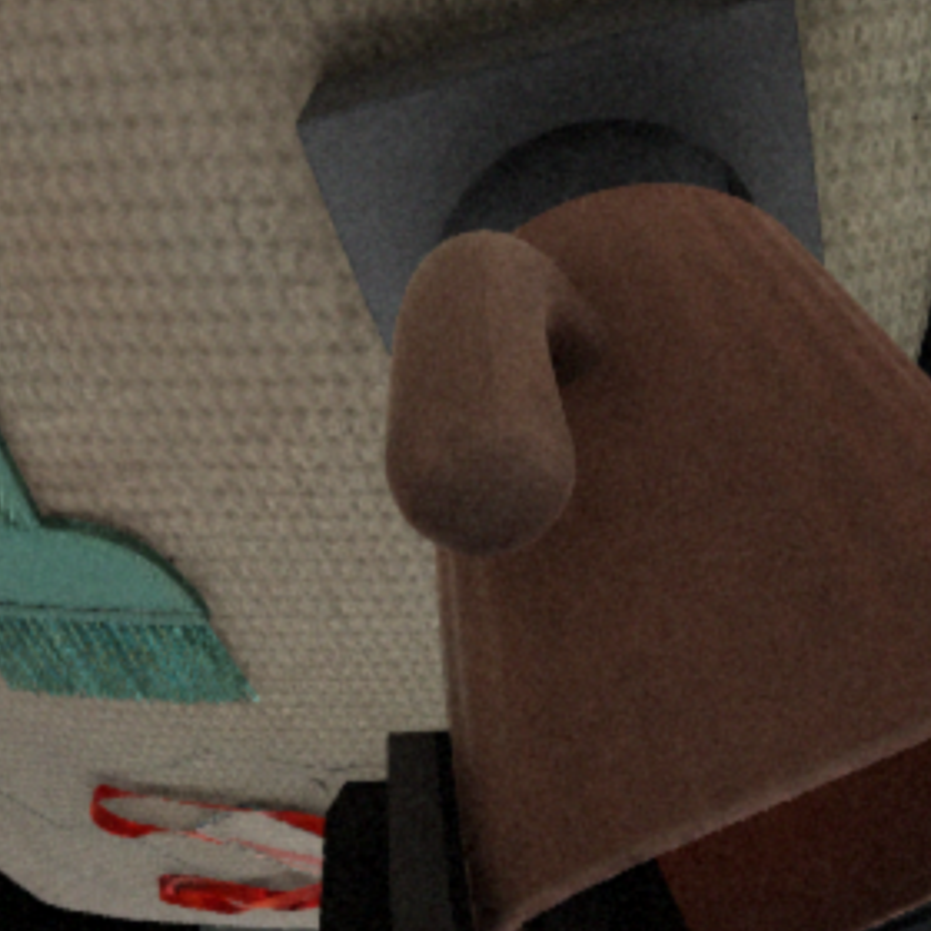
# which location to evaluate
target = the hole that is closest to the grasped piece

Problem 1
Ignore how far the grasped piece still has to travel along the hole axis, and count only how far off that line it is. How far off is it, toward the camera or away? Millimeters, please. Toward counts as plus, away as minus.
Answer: +5 mm
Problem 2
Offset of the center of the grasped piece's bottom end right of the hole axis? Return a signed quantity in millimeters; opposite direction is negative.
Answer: 0
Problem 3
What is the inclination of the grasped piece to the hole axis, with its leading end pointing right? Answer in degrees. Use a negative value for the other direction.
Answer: -1
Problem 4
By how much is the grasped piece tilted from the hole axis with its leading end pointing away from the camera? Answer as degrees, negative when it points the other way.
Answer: -1
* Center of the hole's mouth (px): (604, 281)
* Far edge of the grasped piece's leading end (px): (683, 491)
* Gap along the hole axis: 39 mm
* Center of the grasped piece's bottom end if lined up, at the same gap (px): (643, 384)
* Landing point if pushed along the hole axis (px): (597, 264)
